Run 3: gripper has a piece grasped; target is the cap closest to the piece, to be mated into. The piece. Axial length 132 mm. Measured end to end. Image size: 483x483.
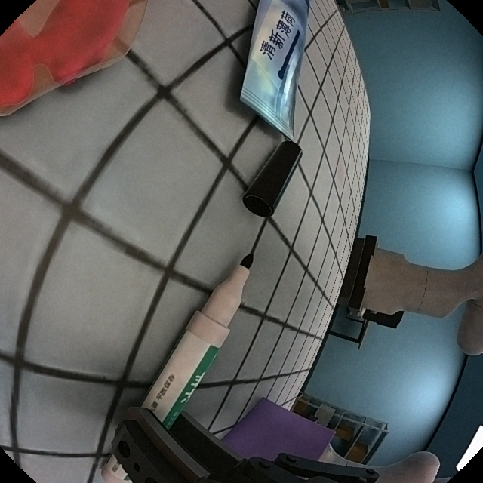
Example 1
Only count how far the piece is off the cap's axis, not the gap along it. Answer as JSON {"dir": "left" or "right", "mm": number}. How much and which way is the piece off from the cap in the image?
{"dir": "right", "mm": 7.8}
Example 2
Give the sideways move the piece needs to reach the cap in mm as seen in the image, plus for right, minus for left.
-7.8 mm
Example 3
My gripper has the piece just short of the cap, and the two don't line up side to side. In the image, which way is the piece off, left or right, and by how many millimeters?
Right, 7.8 mm
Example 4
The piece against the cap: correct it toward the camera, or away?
toward the camera
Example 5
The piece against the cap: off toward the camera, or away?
away
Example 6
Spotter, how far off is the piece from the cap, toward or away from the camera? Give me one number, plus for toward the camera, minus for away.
-6.5 mm
